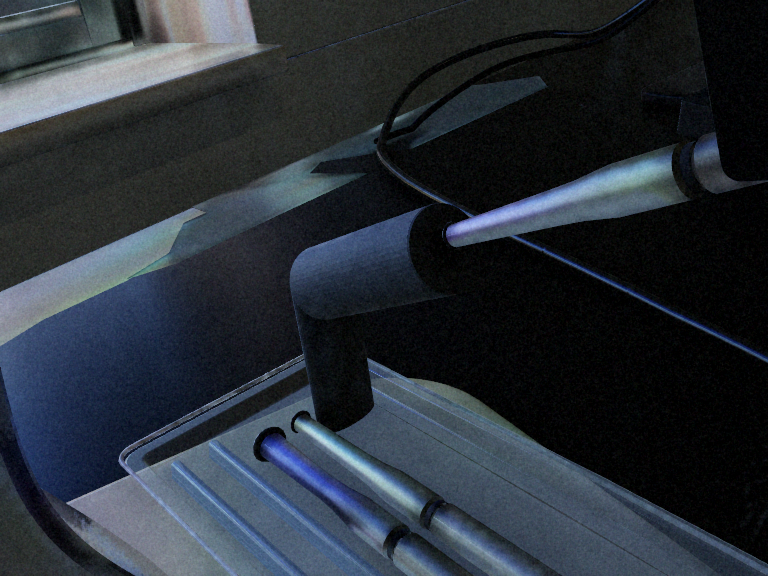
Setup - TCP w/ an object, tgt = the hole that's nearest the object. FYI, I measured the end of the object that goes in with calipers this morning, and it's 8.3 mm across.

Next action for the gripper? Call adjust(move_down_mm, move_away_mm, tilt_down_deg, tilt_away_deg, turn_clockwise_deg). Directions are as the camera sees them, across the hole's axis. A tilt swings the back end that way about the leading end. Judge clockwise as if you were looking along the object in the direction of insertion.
adjust(2.4, 7.2, -1, -2, 0)
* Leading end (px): (452, 235)
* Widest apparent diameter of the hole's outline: 43 px
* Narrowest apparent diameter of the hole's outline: 33 px
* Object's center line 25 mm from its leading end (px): (535, 212)
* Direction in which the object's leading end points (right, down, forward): [-0.58, 0.13, 0.81]
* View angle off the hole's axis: 39°
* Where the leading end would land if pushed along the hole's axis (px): (420, 245)
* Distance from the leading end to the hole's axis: 8 mm
